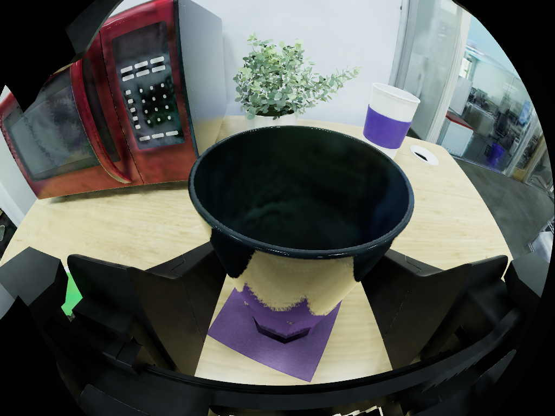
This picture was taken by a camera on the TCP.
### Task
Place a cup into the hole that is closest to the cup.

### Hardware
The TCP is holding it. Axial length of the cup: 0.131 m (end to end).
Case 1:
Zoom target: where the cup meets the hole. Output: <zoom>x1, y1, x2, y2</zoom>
<zoom>140, 96, 460, 416</zoom>
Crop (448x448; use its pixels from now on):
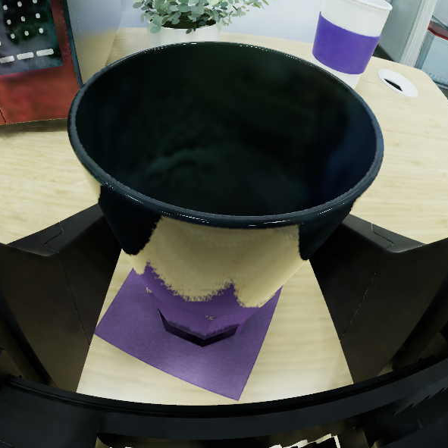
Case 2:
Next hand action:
Tilt the cup's top 6 degrees down in the image, pivoting on its bottom. Then slide it straight in.
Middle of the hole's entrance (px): [203, 297]
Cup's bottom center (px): [204, 296]
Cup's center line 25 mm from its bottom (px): [207, 280]
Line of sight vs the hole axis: 15 degrees
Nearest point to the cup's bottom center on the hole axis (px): [204, 296]
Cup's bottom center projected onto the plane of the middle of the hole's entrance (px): [204, 297]
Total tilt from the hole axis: 6 degrees
